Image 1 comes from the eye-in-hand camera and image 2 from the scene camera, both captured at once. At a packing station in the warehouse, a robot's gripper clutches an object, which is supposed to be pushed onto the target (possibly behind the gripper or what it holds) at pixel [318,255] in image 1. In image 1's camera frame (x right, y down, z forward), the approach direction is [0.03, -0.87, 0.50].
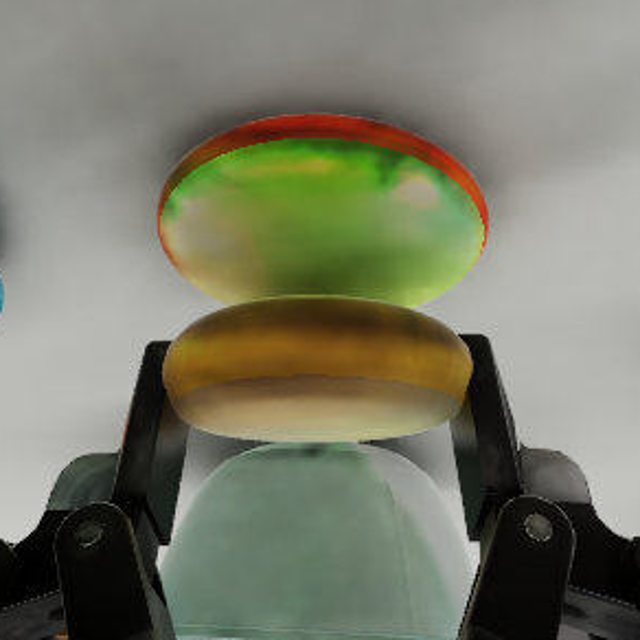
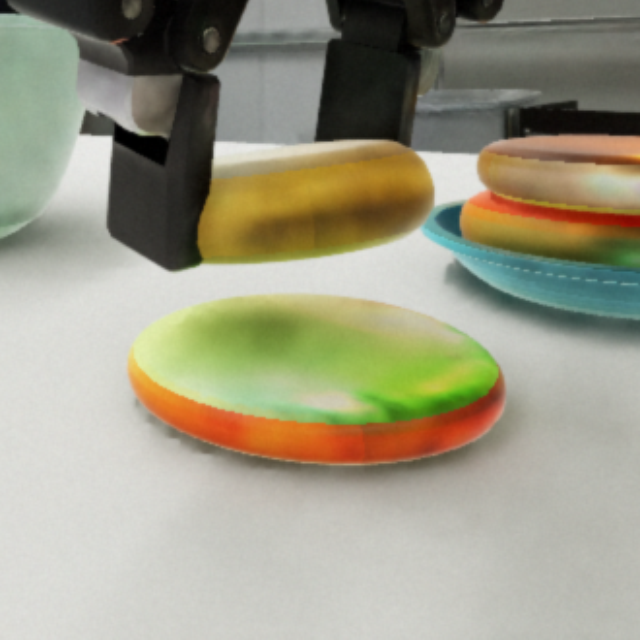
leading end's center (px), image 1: [320, 337]
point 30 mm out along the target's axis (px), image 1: [313, 376]
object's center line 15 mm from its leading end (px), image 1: [320, 404]
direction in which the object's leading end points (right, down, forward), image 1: [0.01, -0.93, 0.36]
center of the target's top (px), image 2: [306, 338]
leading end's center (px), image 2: [280, 245]
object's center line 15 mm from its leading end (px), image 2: [268, 173]
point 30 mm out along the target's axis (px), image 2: [300, 191]
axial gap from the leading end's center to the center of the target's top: 18 mm
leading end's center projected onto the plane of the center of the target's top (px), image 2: [283, 333]
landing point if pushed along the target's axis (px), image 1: [323, 268]

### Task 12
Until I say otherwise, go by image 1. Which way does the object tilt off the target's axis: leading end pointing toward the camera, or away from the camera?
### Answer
toward

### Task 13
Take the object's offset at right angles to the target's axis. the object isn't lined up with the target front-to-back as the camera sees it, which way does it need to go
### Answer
forward, toward the camera

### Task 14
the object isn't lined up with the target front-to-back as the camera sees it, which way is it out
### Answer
back, away from the camera

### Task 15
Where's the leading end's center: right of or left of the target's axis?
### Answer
right

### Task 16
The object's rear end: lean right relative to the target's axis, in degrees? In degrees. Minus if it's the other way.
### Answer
1
